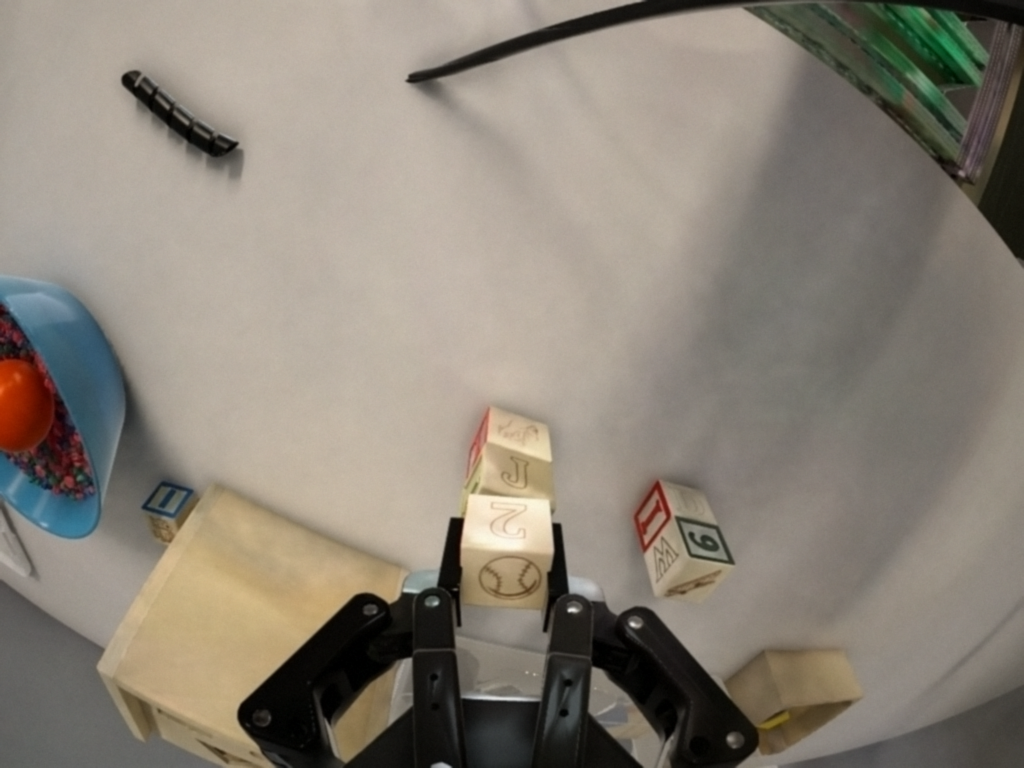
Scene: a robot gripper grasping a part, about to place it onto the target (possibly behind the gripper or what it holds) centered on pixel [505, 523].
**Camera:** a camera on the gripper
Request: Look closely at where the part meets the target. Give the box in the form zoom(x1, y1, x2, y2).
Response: zoom(440, 440, 610, 610)
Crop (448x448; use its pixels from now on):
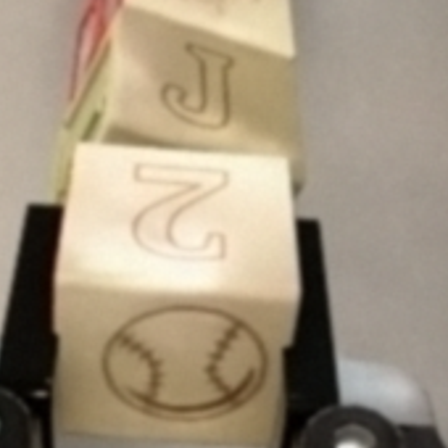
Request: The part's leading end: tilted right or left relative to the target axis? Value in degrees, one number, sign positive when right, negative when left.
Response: +1
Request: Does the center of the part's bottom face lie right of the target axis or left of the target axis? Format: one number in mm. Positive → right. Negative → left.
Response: +0.4
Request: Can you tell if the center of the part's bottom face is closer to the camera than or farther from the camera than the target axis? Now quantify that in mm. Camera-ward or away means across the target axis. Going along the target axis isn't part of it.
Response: 2.2 mm closer
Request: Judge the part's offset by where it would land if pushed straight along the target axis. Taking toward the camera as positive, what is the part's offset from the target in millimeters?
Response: 2.2 mm
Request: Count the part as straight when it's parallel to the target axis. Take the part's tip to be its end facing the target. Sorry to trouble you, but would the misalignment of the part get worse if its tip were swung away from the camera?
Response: Yes
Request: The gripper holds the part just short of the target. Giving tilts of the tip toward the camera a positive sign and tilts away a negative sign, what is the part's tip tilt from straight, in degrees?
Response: -6°
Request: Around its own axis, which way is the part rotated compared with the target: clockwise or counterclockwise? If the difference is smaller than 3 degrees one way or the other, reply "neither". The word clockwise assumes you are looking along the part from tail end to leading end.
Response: Counterclockwise
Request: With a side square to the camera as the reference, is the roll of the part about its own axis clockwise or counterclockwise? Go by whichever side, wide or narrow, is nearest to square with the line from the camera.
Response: Clockwise
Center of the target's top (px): (171, 219)
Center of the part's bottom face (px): (174, 227)
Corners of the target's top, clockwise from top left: (109, 119), (309, 182), (226, 306), (41, 253)
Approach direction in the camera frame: [0.00, -0.47, 0.88]
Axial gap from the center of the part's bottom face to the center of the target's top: 3.9 mm
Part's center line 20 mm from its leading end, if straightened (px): (172, 330)
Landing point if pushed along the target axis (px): (174, 209)
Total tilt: 6 degrees
